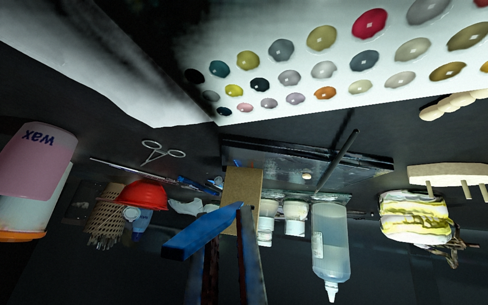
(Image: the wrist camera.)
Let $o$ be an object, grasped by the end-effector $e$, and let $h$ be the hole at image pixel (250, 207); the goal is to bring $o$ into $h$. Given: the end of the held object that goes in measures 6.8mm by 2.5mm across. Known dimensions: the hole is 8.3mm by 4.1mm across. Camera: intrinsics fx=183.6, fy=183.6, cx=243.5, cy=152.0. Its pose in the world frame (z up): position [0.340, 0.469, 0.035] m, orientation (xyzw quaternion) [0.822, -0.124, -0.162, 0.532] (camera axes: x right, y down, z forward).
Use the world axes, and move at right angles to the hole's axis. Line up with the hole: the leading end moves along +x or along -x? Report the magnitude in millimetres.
7.8 mm +x

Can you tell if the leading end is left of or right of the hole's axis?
left

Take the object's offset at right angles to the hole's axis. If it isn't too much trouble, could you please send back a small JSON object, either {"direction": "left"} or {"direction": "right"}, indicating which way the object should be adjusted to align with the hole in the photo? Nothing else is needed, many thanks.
{"direction": "right"}

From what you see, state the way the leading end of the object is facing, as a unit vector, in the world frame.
[-0.32, -0.93, -0.21]

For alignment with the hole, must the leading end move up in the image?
no

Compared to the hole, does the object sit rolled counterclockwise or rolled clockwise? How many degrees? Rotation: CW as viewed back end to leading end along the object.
Can't tell exactly from this view: probably between 0 degrees and 34 degrees counterclockwise. A closer look or another angle would help.

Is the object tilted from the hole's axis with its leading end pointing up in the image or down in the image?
up

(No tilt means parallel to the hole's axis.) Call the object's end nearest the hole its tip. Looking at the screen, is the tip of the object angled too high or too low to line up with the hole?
Too high

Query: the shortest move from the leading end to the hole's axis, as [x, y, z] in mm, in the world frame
[7.8, -2.2, 1.8]

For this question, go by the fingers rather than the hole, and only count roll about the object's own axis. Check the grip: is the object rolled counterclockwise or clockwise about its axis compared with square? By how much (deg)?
Hard to tell from this view: probably between 19 degrees clockwise and 15 degrees counterclockwise. A closer look or another angle would help.

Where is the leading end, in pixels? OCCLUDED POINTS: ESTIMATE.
[240, 202]

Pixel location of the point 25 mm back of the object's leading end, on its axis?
[237, 204]

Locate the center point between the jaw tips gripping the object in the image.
[227, 218]

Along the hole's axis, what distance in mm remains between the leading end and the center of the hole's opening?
Hard to tell when looking along the axis: about 2 to 22 mm. A side view would settle it.

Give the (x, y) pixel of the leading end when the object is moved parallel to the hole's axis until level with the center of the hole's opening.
[242, 204]

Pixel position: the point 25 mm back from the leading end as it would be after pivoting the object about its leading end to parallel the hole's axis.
[236, 197]

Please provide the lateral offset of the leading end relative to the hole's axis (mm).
8.3
